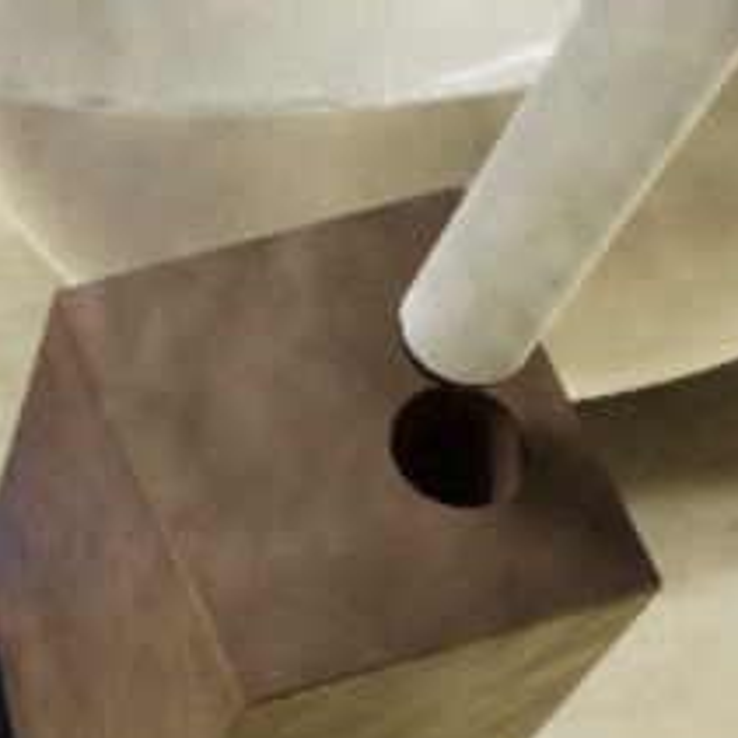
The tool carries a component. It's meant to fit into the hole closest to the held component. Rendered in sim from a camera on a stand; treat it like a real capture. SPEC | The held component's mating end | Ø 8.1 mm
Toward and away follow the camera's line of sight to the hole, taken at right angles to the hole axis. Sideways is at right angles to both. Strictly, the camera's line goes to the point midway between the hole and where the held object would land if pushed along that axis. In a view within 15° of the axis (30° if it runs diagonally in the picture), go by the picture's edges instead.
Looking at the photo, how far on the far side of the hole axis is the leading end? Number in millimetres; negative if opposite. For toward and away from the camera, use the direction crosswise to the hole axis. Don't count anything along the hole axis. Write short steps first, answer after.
Leading end at (458, 339), hole at (459, 446)
Gap along the axis ≈ 7.2 mm
Pushed straight in, it lands at (419, 405)
Its miss has a component of 16.8 px to the far side
Scale that way ≈ 13.22 px/mm
Offset = 16.8 / 13.22 = 1.3 mm
=> 1.3
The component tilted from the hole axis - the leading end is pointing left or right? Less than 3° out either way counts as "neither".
neither
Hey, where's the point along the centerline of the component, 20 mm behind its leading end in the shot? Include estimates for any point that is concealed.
(598, 123)
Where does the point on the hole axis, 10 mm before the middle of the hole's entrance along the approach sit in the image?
(517, 354)
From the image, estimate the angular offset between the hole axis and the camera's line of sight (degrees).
38°
